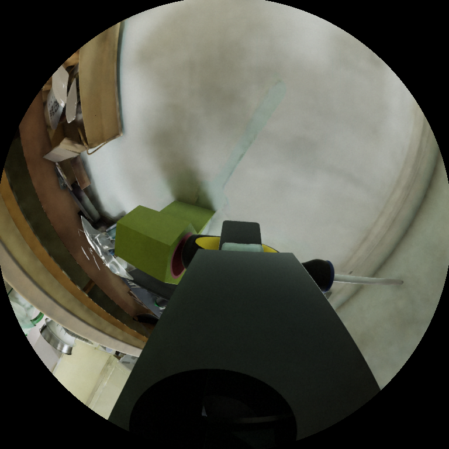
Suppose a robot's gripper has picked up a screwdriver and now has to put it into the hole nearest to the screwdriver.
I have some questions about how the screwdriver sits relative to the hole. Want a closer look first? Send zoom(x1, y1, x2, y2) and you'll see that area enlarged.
zoom(130, 190, 230, 290)
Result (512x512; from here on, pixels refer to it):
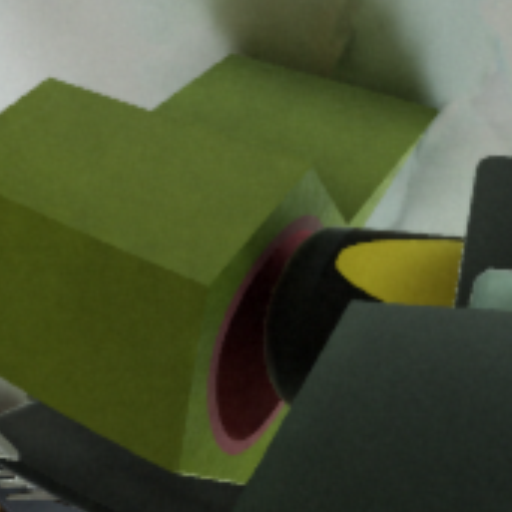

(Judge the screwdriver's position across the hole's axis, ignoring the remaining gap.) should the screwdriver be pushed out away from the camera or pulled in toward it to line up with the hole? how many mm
pushed out away from the camera, 4 mm

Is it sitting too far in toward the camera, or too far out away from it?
Too far in toward the camera

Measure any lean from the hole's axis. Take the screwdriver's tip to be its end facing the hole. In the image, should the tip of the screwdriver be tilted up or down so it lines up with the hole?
up

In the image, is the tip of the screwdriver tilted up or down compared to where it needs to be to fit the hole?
down

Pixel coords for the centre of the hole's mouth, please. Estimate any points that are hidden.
[274, 337]

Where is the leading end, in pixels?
[285, 310]

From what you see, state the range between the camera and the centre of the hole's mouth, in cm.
10.8 cm

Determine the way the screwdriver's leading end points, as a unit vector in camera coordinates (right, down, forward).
[-0.97, -0.19, 0.15]

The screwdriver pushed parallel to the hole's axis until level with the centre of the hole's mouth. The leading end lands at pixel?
[274, 305]

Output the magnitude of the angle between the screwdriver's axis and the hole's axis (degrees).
6°
